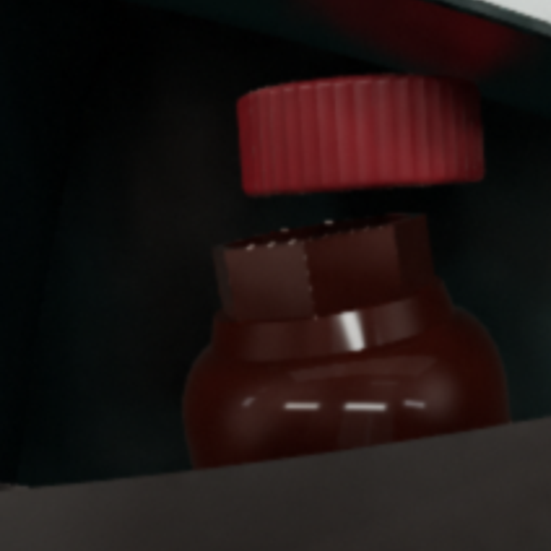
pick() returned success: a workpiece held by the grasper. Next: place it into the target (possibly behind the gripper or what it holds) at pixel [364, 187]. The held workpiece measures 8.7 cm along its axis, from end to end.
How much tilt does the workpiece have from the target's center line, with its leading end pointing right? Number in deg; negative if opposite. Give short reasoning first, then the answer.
Leading end at (316, 229)
20 mm back along its center line: (339, 374)
If it were straight, that would be at (327, 375)
The difference has a component of 12.4 px right
At about 7.3 px/mm, that's 12.4 / 7.3 = 1.7 mm
Its back end leans asin(1.7 / 20) = 5° that way, so its leading end points left
Answer: -5
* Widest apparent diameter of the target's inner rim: 212 px
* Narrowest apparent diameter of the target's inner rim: 4 px
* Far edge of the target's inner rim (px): (361, 186)
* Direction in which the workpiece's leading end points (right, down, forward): [-0.15, -0.97, -0.18]
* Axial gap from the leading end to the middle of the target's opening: 5.0 mm
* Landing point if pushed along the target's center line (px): (313, 191)
